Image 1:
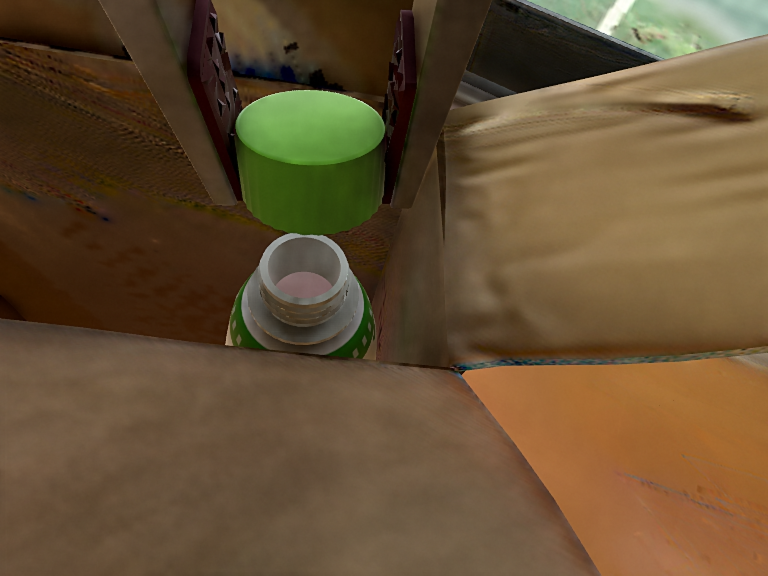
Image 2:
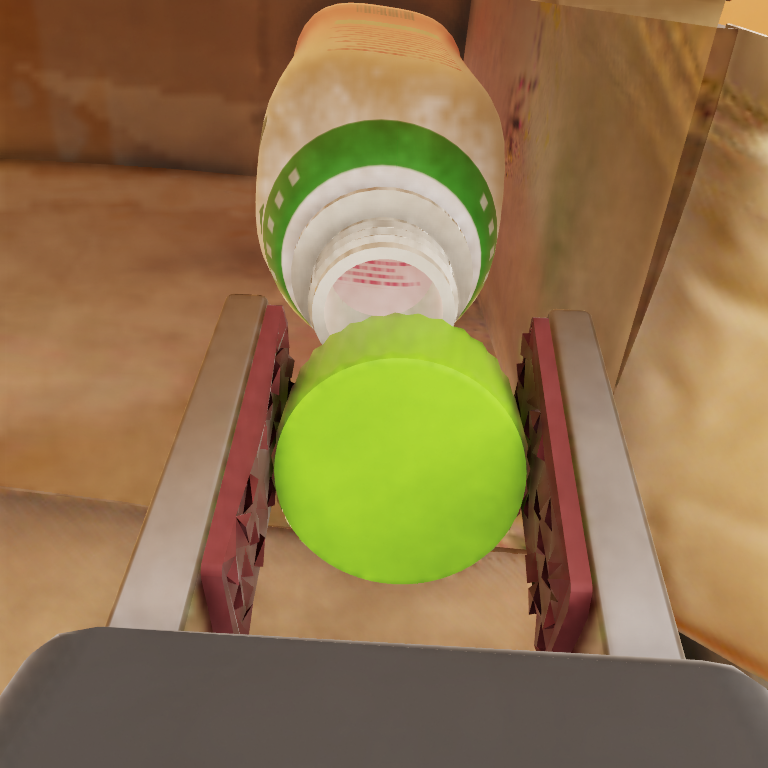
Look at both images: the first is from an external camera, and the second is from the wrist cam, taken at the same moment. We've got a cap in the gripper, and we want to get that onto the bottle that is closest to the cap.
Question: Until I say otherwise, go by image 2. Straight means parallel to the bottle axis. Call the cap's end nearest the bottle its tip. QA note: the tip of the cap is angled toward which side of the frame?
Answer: Right
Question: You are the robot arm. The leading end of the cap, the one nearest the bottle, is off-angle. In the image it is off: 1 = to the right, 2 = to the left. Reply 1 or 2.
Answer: 1
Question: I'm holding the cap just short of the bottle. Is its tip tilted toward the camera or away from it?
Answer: Away from the camera.
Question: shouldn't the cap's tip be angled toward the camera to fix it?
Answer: yes
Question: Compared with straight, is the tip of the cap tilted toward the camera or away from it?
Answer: The tip is tilted 12° away from the camera.
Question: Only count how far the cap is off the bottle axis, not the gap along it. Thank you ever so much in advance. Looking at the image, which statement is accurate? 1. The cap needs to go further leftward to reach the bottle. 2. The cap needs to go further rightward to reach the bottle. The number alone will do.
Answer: 1
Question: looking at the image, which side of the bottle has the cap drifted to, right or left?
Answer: right
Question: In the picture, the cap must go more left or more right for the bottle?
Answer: More left
